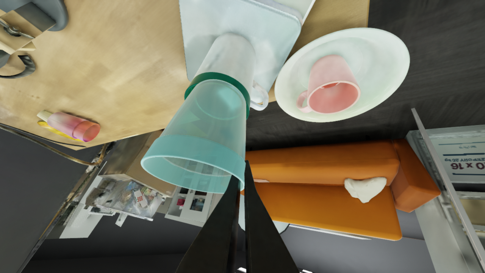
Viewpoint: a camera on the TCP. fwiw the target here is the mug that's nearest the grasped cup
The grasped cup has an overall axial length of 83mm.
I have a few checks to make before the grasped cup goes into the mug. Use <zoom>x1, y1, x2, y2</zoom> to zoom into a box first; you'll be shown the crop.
<zoom>120, 30, 350, 260</zoom>
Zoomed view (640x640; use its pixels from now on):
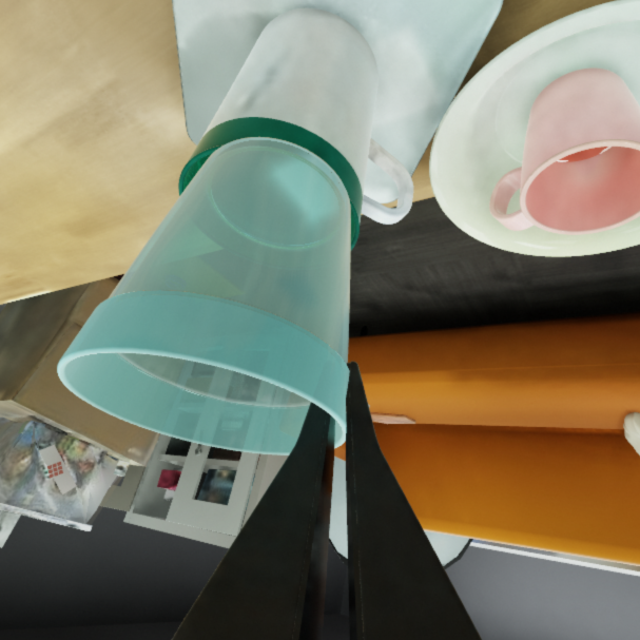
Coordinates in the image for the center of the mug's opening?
[269, 219]
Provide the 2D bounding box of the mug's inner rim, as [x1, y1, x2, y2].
[183, 150, 355, 268]
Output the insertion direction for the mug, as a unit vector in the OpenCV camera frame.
[0.17, -0.86, 0.49]
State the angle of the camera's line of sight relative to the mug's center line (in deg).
53
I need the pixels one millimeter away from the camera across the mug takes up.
1.5
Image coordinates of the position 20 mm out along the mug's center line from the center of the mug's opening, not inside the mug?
[256, 258]
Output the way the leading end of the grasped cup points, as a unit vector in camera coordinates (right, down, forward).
[0.14, -0.82, 0.55]
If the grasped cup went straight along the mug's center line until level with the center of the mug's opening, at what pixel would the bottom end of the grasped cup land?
[279, 192]
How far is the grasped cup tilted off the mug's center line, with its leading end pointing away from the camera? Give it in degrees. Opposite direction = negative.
4
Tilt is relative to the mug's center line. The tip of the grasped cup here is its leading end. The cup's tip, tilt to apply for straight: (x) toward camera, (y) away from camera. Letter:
x
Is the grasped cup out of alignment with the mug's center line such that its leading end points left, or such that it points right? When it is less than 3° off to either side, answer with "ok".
ok
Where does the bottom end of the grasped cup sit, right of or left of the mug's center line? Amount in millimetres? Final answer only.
0.6 mm right
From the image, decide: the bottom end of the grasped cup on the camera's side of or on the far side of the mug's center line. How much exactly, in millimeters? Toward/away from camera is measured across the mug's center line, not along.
18.0 mm to the camera's side
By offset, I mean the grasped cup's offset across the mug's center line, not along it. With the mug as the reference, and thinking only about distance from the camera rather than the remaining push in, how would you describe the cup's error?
Closer to the camera than the target
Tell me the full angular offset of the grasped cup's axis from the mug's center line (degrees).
4
